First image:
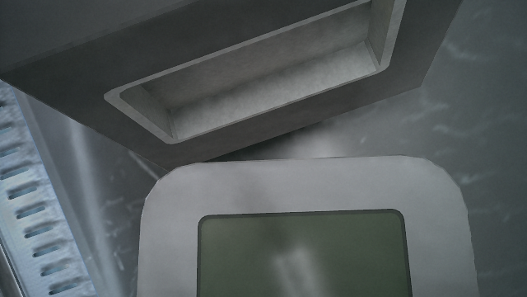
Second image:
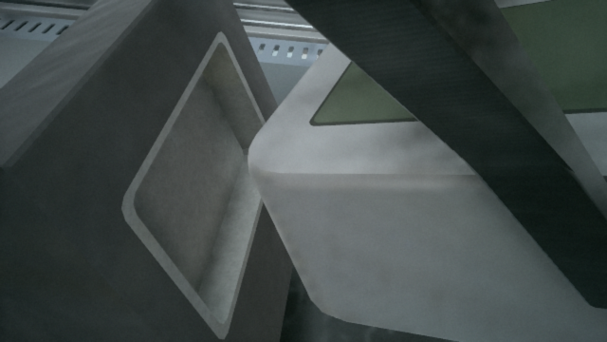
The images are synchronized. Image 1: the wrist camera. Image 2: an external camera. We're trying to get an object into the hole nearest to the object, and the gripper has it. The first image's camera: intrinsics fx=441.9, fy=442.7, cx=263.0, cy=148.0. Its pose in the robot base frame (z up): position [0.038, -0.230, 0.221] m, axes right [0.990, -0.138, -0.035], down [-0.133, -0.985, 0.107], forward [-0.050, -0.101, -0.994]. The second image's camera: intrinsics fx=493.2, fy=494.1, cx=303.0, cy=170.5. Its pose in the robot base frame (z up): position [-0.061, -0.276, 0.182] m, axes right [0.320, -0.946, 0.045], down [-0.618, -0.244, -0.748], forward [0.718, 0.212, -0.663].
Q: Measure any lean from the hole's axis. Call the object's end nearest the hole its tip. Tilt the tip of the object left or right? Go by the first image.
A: Left

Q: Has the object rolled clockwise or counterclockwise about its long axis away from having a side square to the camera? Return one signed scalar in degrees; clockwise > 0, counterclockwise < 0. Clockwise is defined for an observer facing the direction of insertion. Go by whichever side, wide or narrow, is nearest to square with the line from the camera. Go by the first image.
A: -1

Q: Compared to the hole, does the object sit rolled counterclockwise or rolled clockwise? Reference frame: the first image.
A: clockwise

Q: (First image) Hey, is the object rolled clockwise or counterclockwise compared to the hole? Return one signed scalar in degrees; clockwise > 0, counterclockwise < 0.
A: +4

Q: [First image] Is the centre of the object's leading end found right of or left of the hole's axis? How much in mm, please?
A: 0 mm

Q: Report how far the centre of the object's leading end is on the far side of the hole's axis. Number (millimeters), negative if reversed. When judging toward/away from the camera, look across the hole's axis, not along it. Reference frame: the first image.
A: 0

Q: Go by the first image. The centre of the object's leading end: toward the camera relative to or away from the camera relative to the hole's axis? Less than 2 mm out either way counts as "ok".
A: ok

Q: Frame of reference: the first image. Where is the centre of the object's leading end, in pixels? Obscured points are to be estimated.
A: [298, 176]

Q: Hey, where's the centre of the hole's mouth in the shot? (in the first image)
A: [266, 80]

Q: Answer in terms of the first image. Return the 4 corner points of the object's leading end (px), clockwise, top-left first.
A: [170, 161], [428, 150], [392, 186], [209, 193]

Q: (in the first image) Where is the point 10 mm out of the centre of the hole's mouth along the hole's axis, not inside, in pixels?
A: [276, 109]

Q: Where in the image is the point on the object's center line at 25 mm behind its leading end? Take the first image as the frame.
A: [302, 268]

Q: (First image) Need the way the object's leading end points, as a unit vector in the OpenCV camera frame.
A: [-0.02, -0.96, 0.27]

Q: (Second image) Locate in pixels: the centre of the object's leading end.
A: [324, 150]

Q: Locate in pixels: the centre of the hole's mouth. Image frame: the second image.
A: [222, 169]

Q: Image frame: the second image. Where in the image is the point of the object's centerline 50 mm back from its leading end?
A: [526, 147]

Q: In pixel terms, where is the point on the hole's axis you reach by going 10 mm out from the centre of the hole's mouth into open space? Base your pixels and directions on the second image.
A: [254, 163]

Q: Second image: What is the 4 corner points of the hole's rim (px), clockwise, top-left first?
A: [221, 38], [274, 149], [224, 329], [128, 204]

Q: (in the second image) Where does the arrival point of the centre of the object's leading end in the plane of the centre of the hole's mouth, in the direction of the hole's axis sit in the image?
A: [222, 169]

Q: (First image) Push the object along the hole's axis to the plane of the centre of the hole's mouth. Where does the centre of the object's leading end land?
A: [265, 80]

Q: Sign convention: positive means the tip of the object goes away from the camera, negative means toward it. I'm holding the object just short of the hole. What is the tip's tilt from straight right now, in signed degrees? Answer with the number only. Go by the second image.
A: 13
